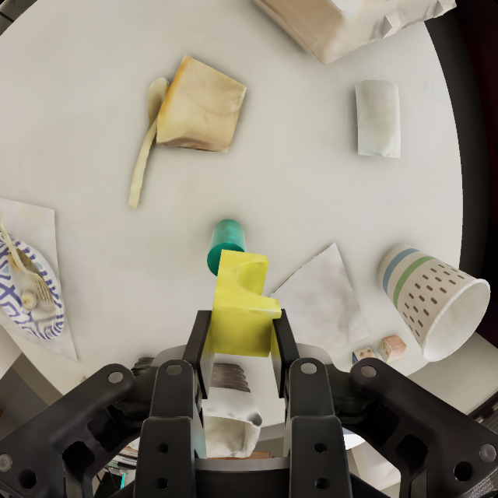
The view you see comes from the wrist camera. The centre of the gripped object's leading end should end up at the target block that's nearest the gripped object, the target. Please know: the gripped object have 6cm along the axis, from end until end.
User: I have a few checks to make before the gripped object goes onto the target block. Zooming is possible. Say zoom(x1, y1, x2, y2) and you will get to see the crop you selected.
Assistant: zoom(180, 230, 320, 370)
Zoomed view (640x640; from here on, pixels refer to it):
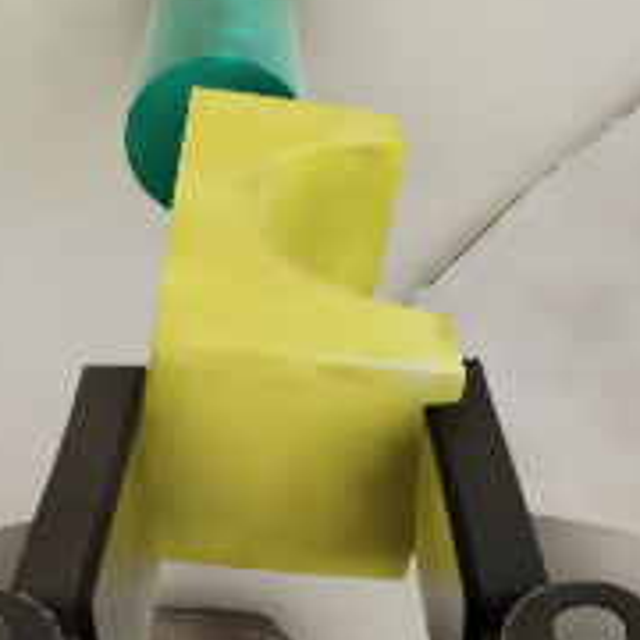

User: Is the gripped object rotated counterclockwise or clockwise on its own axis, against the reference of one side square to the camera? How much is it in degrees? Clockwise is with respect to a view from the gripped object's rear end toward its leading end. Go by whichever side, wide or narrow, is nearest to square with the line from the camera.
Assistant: 10° clockwise

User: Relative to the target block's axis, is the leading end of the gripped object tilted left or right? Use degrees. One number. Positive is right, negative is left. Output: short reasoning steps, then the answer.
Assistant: Leading end at (281, 190)
50 mm back along its center line: (286, 410)
If it were straight, that would be at (295, 411)
The difference has a component of 8.9 px left
At about 9.47 px/mm, that's 8.9 / 9.47 = 0.9 mm
Its rear end leans asin(0.9 / 50) = 1° that way, so its leading end points right
Final answer: +1

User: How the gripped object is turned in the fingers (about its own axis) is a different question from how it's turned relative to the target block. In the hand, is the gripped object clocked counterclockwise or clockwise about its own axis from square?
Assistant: clockwise

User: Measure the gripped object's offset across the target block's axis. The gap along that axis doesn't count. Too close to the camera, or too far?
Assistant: Too far.

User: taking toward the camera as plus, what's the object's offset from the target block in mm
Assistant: -3.1 mm
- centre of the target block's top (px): (217, 144)
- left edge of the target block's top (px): (123, 144)
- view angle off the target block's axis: 26°
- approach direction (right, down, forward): [-0.06, -0.38, 0.92]
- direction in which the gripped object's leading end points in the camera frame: [-0.04, -0.38, 0.92]
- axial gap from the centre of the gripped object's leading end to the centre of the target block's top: 9.3 mm
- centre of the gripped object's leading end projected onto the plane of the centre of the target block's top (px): (279, 162)
